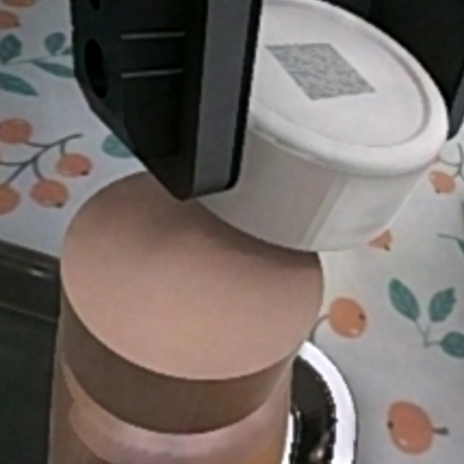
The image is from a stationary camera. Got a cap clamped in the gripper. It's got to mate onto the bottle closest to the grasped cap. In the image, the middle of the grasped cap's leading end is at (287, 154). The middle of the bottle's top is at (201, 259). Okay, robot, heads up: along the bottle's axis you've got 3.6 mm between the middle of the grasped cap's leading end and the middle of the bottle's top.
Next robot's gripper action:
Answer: Swing the cap's tail end 2.9° left, pivoting on its lower end. Shift the cap 0.72 cm left and 2.39 cm toward the camera. Then guide it straight on.
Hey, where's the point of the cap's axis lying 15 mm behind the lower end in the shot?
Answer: (321, 82)
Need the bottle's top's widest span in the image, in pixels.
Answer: 268 px
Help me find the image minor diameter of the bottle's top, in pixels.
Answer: 209 px
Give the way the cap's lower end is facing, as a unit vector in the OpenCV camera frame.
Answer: [-0.37, 0.62, 0.70]
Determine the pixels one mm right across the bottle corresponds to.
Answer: 7.1
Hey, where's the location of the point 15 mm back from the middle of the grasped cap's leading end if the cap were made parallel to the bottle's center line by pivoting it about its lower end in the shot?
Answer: (316, 81)
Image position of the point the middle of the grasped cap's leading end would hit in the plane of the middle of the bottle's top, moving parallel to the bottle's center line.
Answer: (282, 170)
